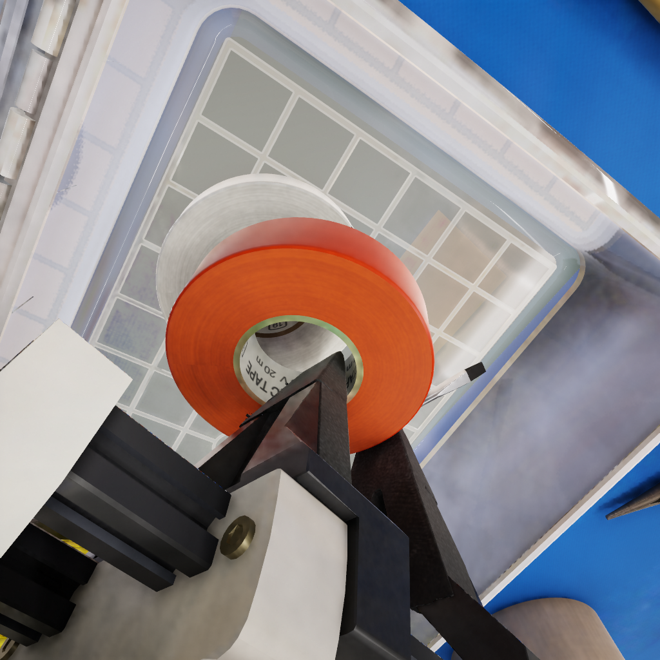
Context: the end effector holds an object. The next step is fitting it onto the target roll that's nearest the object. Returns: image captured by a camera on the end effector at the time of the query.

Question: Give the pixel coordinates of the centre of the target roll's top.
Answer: (266, 292)
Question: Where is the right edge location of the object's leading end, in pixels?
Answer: (427, 335)
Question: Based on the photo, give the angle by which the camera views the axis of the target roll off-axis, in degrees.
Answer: 22°
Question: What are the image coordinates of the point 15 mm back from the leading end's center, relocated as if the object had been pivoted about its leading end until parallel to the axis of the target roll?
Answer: (310, 356)
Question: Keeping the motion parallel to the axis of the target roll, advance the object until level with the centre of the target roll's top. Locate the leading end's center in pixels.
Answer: (301, 304)
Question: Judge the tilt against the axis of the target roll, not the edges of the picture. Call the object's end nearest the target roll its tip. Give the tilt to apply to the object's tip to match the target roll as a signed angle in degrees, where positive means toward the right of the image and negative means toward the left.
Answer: -11°
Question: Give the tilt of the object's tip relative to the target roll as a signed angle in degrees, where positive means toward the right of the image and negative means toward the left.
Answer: +11°
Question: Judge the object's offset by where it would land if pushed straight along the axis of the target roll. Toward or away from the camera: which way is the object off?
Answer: Away from the camera
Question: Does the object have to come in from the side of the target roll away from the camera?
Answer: Yes
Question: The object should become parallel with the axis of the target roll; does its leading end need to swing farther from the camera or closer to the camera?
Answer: Farther
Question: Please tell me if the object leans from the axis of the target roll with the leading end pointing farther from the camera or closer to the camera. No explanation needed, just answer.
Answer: Closer
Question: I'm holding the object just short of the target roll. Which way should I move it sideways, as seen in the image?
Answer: Left.
